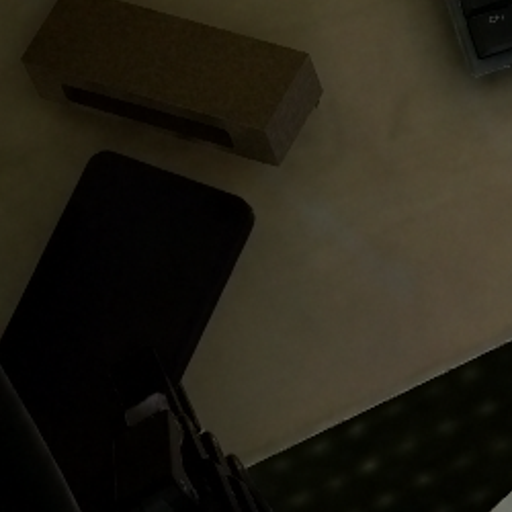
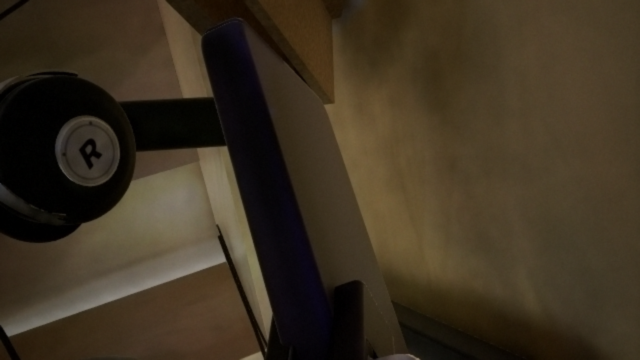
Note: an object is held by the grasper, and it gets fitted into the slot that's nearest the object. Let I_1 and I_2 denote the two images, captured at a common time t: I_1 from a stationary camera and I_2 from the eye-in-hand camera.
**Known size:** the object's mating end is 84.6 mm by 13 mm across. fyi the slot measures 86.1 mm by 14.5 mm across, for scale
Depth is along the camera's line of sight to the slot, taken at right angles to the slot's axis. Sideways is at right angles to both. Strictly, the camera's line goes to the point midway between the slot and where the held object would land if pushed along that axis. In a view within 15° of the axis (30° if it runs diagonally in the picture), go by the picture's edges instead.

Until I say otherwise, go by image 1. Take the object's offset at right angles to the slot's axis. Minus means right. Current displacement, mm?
-25.1 mm

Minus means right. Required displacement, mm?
25.1 mm

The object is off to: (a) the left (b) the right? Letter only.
b

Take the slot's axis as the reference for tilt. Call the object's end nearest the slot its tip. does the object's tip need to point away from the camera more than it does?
yes

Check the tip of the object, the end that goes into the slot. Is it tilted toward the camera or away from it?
Toward the camera

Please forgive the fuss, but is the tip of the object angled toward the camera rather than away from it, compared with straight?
Yes

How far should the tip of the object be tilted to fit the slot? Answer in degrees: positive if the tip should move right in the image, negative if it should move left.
+5.2°

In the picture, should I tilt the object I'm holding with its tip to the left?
No
